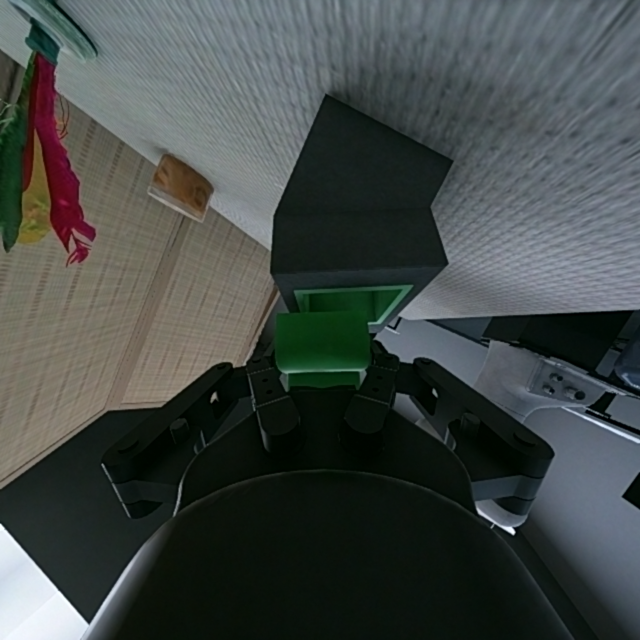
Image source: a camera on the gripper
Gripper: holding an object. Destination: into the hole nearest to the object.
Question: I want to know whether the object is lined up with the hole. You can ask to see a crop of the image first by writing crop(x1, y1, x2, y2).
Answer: crop(180, 190, 430, 440)
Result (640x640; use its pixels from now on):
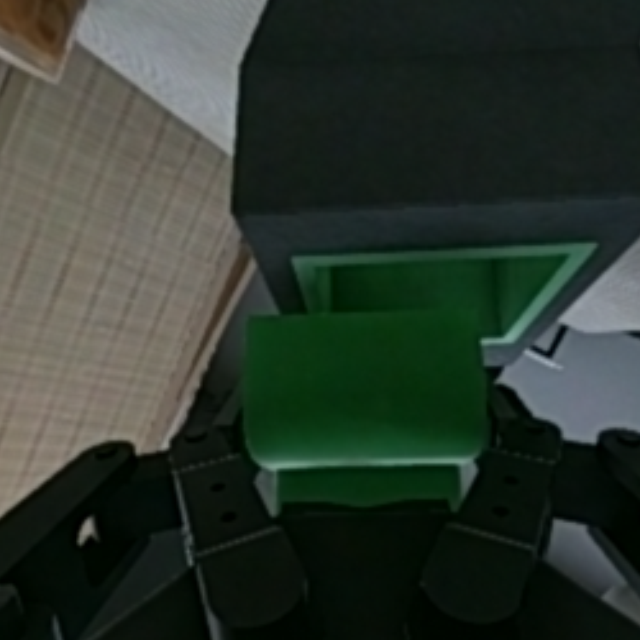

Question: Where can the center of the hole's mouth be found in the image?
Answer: (427, 309)

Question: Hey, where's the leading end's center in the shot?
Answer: (363, 349)

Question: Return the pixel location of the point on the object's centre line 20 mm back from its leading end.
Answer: (364, 409)

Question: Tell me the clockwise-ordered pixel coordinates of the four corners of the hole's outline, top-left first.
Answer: (311, 265), (571, 253), (504, 338), (331, 346)

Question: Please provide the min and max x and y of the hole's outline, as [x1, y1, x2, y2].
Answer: [311, 253, 571, 346]

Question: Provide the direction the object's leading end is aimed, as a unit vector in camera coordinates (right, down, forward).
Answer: [-0.02, -0.94, 0.35]

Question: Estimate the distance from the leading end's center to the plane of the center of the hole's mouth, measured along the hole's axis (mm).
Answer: 8.2

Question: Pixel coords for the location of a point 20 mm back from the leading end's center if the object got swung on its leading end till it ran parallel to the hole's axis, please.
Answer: (365, 409)

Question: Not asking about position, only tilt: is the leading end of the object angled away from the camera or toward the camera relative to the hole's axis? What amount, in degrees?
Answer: 1° away

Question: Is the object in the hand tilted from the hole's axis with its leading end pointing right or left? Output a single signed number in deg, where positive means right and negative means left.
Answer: +1

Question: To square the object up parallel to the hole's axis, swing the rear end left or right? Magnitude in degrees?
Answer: 1° right

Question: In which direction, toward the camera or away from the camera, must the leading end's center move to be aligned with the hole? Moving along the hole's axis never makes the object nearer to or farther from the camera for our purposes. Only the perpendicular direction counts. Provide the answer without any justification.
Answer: Toward

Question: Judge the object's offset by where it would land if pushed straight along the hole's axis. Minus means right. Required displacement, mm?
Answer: -21.2 mm

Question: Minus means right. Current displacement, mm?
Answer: 21.2 mm

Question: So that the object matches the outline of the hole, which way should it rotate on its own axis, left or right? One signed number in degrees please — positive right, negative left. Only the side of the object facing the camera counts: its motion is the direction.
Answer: 0
